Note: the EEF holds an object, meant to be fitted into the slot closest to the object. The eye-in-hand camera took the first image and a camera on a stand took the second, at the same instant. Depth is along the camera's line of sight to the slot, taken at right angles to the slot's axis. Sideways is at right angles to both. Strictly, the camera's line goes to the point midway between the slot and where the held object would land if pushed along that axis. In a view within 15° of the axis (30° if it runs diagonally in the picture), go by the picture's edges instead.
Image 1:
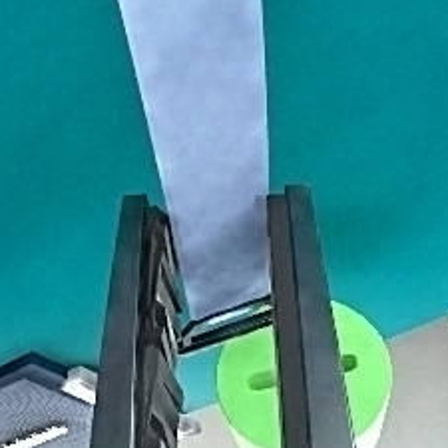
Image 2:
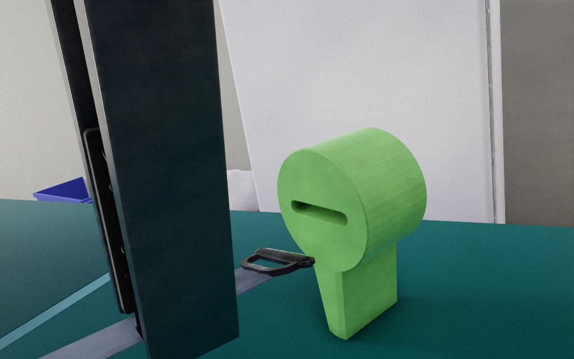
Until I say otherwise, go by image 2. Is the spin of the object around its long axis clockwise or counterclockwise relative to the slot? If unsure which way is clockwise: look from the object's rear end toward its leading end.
Counterclockwise
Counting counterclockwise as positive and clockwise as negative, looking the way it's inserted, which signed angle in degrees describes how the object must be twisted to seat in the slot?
-10°
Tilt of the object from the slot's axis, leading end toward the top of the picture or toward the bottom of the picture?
Down
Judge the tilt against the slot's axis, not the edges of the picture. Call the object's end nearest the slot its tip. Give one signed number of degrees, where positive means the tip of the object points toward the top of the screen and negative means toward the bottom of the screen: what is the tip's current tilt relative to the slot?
-2
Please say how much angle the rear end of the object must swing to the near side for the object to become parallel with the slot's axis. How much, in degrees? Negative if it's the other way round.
1
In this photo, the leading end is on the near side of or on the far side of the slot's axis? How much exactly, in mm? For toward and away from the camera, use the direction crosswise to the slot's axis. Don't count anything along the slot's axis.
12 mm to the near side
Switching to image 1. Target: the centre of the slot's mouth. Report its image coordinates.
x=302, y=372
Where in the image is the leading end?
x=234, y=335
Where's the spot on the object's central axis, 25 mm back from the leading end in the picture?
x=220, y=275
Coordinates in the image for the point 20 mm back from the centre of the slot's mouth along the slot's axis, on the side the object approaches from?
x=299, y=337
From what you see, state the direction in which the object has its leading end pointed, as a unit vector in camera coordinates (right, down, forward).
[0.08, 0.56, 0.82]
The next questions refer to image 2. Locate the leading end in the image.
x=288, y=254
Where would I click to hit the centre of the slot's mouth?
x=317, y=212
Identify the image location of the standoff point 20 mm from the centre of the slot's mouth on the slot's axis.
x=272, y=233
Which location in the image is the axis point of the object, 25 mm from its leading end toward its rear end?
x=212, y=291
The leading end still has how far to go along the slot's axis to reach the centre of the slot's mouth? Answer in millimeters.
25 mm
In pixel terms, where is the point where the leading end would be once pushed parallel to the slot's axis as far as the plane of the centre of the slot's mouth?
x=347, y=223
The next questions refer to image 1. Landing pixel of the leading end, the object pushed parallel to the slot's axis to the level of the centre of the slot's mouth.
x=248, y=379
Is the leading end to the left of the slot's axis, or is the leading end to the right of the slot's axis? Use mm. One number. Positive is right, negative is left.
-14
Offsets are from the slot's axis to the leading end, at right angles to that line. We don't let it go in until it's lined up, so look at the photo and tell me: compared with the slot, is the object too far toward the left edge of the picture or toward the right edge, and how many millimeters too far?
Toward the left edge, 14 mm
